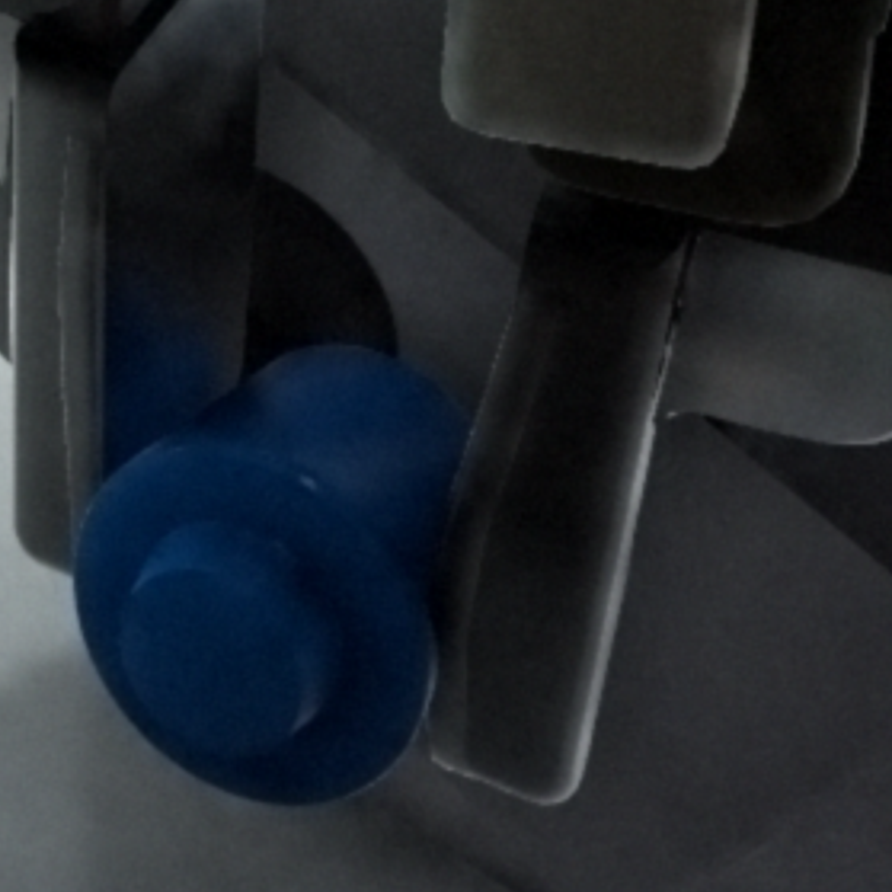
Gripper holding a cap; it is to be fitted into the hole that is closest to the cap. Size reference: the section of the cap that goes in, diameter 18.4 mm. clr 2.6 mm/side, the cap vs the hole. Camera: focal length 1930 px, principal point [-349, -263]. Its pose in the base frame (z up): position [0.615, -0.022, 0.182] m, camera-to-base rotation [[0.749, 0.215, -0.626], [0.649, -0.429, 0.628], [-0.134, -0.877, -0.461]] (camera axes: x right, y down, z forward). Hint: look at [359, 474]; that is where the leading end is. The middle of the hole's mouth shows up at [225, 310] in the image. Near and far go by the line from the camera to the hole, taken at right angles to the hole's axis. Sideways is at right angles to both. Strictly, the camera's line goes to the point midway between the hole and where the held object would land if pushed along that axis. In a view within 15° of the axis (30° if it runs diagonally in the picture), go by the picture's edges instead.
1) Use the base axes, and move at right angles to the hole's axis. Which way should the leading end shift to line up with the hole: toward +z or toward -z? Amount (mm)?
+z, 2.6 mm
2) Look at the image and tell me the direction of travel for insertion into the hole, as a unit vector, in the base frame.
[-0.06, 0.97, -0.21]
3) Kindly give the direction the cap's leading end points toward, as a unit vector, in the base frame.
[-0.09, 0.90, -0.44]
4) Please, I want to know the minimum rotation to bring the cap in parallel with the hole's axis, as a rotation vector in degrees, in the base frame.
[13, 0, -2]
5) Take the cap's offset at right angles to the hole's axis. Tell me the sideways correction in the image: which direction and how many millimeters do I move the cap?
Left, 12.4 mm
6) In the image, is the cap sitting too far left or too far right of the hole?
Right
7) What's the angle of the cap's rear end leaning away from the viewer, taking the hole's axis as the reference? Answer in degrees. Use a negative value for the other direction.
-13.1
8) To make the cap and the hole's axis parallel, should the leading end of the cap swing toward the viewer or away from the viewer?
toward
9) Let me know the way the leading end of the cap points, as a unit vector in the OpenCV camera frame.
[0.57, -0.02, 0.82]
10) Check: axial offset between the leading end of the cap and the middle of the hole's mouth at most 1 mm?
no
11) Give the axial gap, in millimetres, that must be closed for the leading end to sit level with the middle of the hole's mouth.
7.9 mm
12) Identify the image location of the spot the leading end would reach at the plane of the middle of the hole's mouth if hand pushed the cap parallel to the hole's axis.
[400, 411]
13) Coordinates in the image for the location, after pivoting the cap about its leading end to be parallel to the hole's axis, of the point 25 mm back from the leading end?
[201, 722]
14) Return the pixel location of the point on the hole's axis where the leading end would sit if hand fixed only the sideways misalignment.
[179, 366]
